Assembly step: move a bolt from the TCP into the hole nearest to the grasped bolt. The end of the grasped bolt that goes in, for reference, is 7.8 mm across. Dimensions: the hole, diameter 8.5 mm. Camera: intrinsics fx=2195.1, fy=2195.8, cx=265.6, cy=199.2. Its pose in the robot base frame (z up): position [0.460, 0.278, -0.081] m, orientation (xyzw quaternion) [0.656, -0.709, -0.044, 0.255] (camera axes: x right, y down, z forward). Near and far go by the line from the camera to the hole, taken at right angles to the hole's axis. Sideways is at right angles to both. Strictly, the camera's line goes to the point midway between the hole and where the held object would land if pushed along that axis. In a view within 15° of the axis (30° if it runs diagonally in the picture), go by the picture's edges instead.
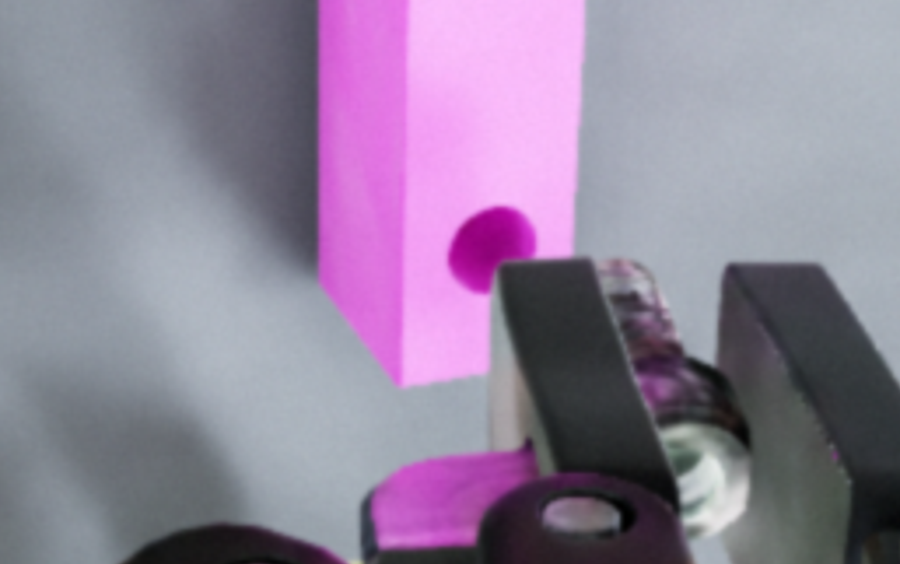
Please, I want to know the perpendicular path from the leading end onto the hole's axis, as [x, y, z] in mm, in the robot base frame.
[-3.8, 2.4, 0.0]

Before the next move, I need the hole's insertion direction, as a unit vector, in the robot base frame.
[0.00, 0.00, -1.00]

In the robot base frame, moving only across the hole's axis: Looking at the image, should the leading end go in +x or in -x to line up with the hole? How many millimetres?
-x, 3.8 mm

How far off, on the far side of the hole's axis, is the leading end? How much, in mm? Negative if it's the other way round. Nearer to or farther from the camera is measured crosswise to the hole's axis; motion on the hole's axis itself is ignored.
-1.3

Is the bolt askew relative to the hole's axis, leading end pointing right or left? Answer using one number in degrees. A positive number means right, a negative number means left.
15

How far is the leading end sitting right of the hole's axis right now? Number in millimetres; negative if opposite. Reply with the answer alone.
4.3

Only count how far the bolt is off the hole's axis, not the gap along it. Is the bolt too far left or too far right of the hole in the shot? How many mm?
Right, 4.3 mm
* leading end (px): (611, 298)
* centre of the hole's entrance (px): (492, 250)
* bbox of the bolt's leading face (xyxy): [563, 258, 659, 338]
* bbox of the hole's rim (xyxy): [448, 206, 537, 293]
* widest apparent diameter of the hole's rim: 97 px
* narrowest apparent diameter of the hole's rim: 79 px
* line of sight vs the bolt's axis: 36°
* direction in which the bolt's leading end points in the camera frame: [-0.06, -0.52, 0.85]
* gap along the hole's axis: 18.5 mm
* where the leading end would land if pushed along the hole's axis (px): (519, 208)
